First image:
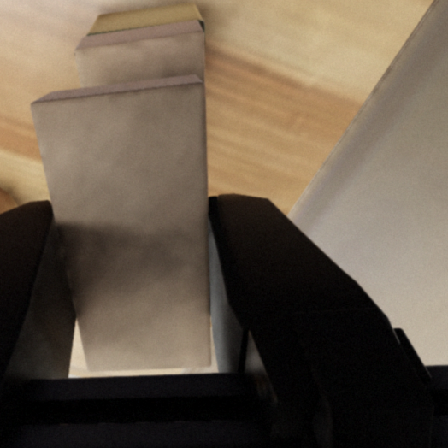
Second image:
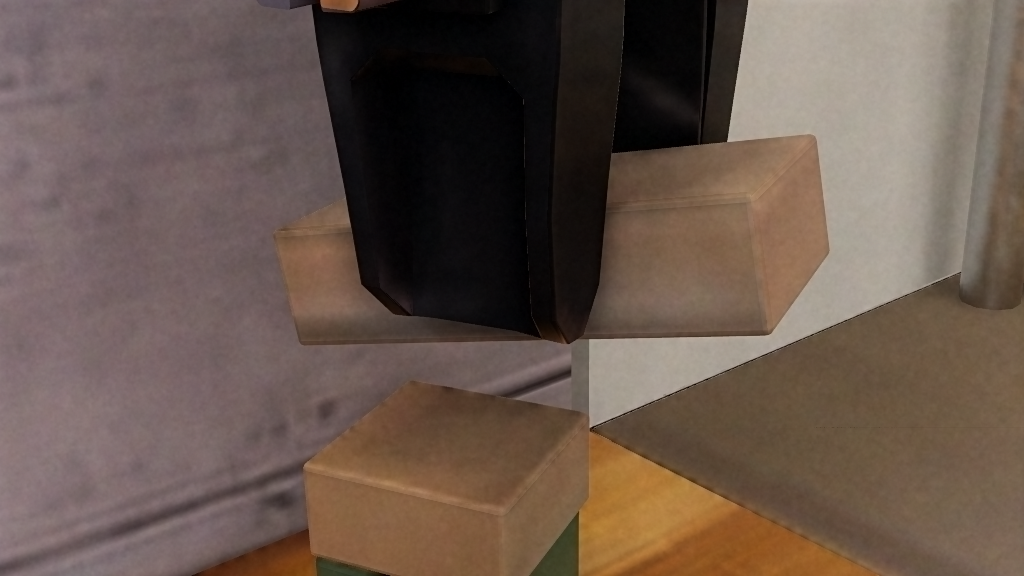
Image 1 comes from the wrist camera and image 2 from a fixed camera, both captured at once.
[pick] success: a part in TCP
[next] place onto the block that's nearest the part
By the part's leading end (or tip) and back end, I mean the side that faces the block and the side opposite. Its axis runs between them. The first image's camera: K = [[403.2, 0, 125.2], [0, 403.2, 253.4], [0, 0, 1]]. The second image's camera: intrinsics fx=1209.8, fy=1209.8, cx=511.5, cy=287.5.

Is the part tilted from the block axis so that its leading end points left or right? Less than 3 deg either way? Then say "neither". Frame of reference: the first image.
neither
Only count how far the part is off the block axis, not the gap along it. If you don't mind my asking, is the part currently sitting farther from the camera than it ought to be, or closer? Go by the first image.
farther
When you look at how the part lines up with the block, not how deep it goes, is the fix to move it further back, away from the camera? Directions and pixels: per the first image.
No
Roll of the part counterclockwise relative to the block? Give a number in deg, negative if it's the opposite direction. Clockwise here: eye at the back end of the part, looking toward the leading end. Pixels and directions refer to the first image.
0
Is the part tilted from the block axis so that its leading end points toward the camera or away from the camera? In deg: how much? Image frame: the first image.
away, 11 deg
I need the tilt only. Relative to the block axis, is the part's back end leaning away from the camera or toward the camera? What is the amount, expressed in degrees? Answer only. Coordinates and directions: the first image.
toward, 11 deg
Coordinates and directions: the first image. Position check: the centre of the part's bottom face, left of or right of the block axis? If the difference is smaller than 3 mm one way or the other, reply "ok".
ok
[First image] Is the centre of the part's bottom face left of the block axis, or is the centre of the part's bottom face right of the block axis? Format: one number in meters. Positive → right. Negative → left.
-0.0004
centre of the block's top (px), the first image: (144, 107)
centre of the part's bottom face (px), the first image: (137, 224)
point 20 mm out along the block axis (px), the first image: (143, 142)
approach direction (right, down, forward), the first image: [0.05, -0.63, 0.77]
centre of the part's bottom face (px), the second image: (561, 301)
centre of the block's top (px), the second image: (451, 436)
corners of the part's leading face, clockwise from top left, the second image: (297, 347), (413, 275), (832, 254), (772, 338)
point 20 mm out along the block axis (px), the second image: (445, 300)
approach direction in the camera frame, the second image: [0.02, 0.93, 0.35]
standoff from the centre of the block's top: 0.0236 m
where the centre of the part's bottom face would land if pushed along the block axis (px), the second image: (562, 472)
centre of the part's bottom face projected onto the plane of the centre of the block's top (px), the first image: (140, 174)
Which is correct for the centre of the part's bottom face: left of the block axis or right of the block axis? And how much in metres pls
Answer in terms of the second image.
right, 0.0145 m
